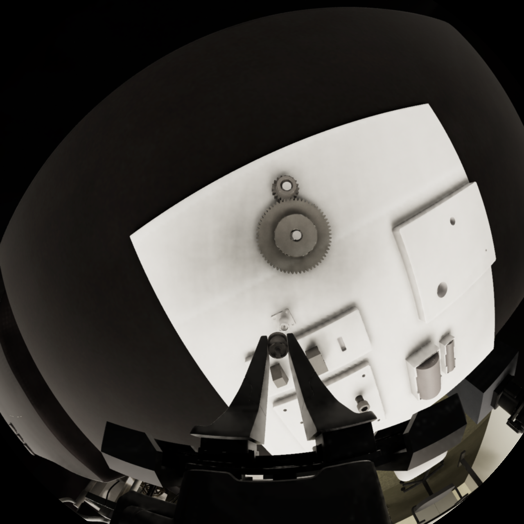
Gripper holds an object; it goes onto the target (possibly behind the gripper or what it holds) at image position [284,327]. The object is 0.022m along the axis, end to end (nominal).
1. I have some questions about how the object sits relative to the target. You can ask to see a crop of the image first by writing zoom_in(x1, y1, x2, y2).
zoom_in(230, 290, 330, 390)
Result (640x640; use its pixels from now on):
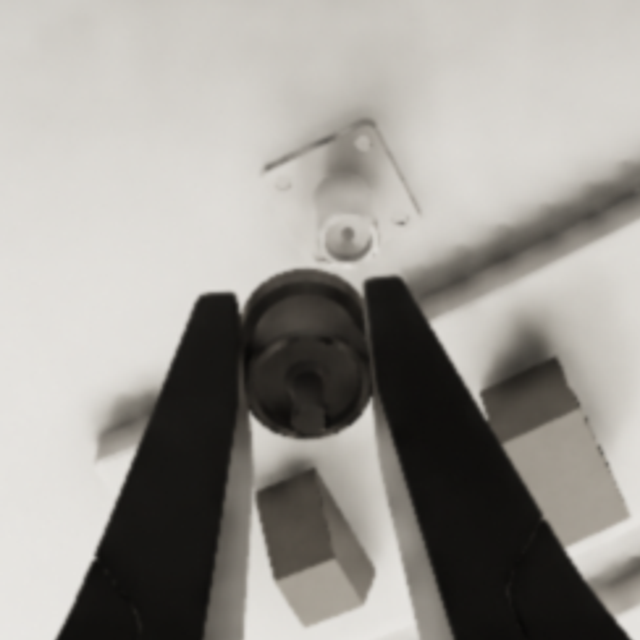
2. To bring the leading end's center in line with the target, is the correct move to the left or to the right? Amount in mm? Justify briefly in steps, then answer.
Leading end at (304, 324), target at (348, 241)
Gap along the axis ≈ 24.6 mm
Pushed straight on, it lands at (299, 242)
Its miss has a component of 48.8 px to the left
Scale that way ≈ 7.71 px/mm
Offset = 48.8 / 7.71 = 6.3 mm
Final answer: 6.3 mm right
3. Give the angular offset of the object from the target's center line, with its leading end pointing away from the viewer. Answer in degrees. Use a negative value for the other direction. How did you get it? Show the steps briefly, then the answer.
If it were straight, the object would be seen about 26° from end-on
It's seen about 27° from end-on
Its tail end leans 27 - 26 = 1° away from the viewer, so its leading end points toward the viewer
Final answer: -1
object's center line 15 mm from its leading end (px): (308, 387)
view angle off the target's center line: 23 deg
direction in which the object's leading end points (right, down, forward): [0.04, -0.10, 0.99]
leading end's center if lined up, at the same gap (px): (360, 323)
